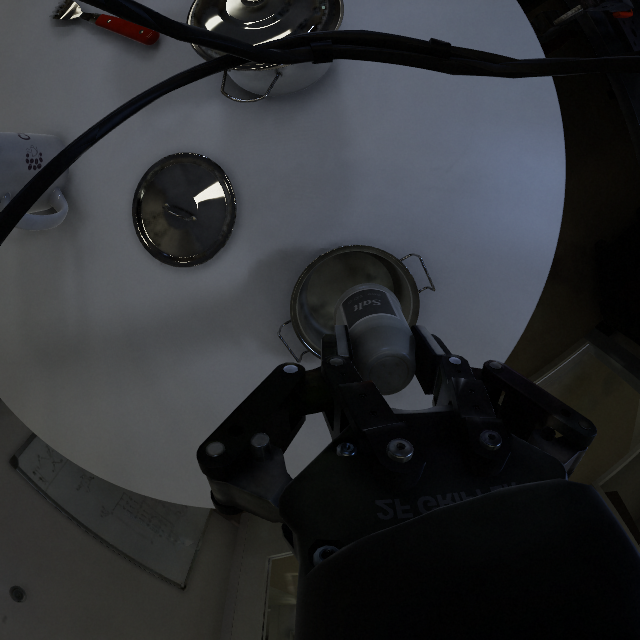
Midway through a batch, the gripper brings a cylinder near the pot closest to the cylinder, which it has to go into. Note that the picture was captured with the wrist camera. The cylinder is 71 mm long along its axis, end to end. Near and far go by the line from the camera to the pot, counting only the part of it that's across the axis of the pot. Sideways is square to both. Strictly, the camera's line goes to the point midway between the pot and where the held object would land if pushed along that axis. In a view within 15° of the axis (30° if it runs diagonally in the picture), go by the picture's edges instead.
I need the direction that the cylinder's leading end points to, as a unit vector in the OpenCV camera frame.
[0.00, -0.39, 0.92]

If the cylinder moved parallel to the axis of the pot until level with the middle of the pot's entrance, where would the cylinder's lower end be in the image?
(361, 301)

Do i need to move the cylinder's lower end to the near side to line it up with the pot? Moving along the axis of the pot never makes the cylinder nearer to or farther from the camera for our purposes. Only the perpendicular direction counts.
No

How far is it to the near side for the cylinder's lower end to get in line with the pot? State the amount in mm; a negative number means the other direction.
-6

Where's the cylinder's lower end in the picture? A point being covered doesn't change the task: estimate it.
(367, 315)

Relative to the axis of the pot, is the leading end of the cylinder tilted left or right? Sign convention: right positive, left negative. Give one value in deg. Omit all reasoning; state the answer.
0

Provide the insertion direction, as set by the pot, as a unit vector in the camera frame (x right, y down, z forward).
[-0.01, -0.39, 0.92]

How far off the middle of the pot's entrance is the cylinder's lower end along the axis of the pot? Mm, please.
27 mm

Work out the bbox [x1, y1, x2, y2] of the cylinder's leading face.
[333, 282, 400, 345]

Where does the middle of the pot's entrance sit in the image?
(356, 310)

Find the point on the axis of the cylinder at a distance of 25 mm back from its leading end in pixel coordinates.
(373, 331)

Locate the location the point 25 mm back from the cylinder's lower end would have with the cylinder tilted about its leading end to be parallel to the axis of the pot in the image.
(373, 331)

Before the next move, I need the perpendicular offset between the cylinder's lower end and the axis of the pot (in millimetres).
8
